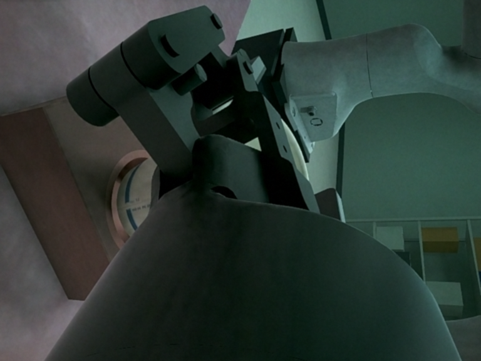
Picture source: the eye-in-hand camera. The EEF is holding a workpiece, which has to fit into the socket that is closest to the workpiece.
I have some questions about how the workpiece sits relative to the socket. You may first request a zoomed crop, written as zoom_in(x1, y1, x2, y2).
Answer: zoom_in(40, 120, 230, 310)
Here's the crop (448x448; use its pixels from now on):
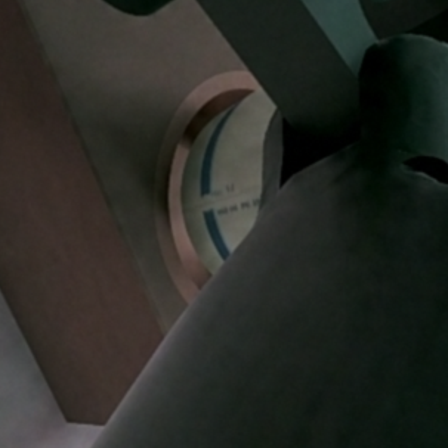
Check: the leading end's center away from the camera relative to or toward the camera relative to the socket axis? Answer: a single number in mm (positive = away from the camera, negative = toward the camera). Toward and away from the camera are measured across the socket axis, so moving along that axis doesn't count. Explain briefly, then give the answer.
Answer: Leading end at [276, 200], socket at [252, 199]
Gap along the axis ≈ 11.0 mm
Pushed straight in, it lands at [241, 202]
Its miss has a component of 10.4 px toward the camera
Scale that way ≈ 2.54 px/mm
Offset = 10.4 / 2.54 = 4.1 mm
Final answer: -4.1
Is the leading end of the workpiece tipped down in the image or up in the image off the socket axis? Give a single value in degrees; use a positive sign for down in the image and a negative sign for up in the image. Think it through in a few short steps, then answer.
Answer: Leading end at [276, 200]
10 mm back along its center line: [298, 194]
If it were straight, that would be at [308, 198]
The difference has a component of 4.7 px up in the image
At about 4.06 px/mm, that's 4.7 / 4.06 = 1.2 mm
Its back end leans asin(1.2 / 10) = 7° that way, so its leading end points down in the image
Final answer: +7
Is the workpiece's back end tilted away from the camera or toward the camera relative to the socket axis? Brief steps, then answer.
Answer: If it were straight, the workpiece would be seen about 52° from end-on
It's seen about 34° from end-on
Its back end leans 52 - 34 = 18° toward the camera, so its leading end points away from the camera
Final answer: Toward
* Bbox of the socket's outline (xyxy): [169, 88, 317, 313]
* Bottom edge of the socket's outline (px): [256, 312]
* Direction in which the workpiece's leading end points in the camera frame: [-0.71, 0.19, 0.68]
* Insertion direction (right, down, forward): [-0.90, 0.07, 0.42]
